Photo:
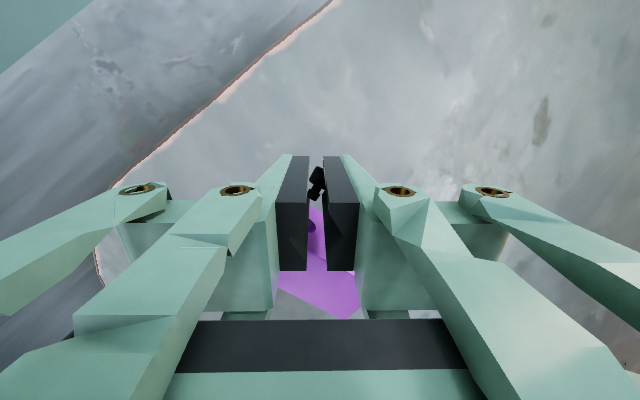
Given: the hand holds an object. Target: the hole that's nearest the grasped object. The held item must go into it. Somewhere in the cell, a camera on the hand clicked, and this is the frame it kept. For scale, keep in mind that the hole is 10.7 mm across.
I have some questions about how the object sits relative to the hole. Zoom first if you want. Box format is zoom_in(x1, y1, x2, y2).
zoom_in(250, 150, 350, 250)
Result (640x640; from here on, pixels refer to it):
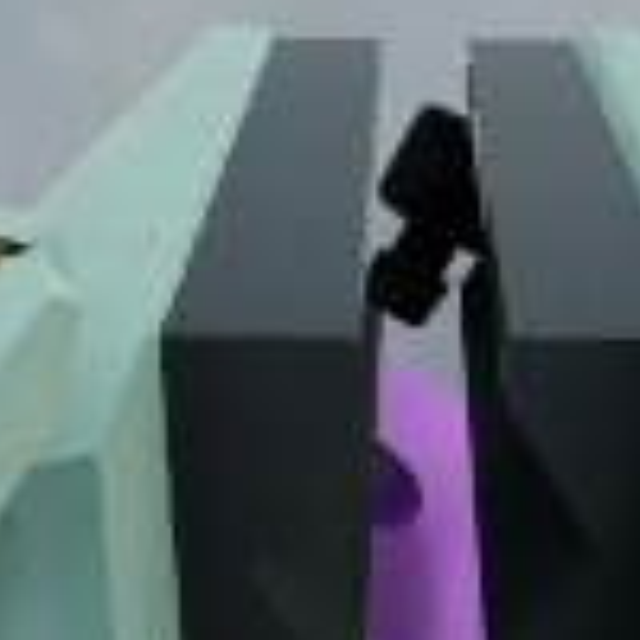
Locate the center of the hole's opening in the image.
[360, 473]
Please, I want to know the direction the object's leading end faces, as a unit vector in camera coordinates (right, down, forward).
[-0.48, 0.87, 0.08]
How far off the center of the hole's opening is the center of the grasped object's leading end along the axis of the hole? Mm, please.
12.6 mm
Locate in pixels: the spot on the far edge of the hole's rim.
[381, 440]
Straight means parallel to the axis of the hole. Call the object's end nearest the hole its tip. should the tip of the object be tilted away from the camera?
yes
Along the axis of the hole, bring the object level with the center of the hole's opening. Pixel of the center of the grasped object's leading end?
[306, 438]
